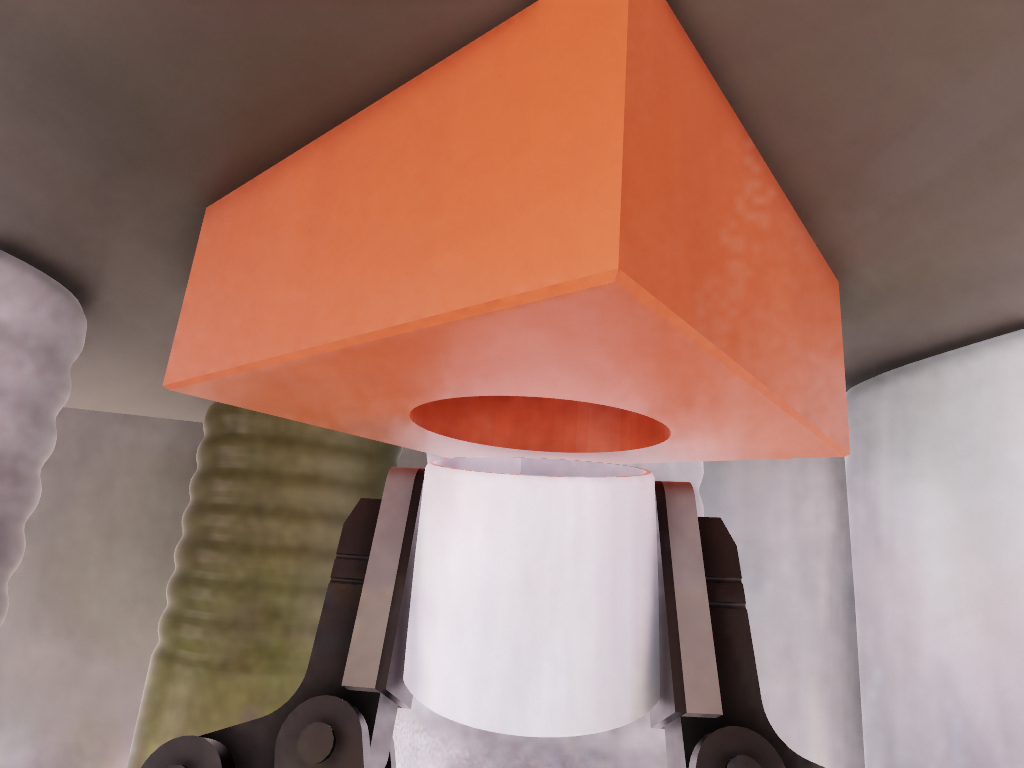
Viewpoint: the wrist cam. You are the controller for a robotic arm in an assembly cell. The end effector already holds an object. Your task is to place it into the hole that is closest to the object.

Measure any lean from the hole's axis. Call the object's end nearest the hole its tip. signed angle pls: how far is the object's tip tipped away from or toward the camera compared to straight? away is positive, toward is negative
-13°
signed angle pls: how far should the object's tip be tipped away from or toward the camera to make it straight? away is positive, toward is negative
+13°
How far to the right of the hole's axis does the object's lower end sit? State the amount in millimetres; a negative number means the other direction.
+1
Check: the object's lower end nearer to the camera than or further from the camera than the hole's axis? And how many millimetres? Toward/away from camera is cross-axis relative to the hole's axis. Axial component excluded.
Further, 4 mm
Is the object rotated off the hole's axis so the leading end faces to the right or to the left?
Left
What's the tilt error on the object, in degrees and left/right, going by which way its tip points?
2° left
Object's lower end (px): [538, 465]
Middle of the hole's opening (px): [538, 429]
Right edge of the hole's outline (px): [668, 439]
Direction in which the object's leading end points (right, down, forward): [0.04, -1.00, 0.05]
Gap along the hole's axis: 6 mm
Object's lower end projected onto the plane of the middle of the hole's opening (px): [541, 433]
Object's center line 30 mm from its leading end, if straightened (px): [526, 648]
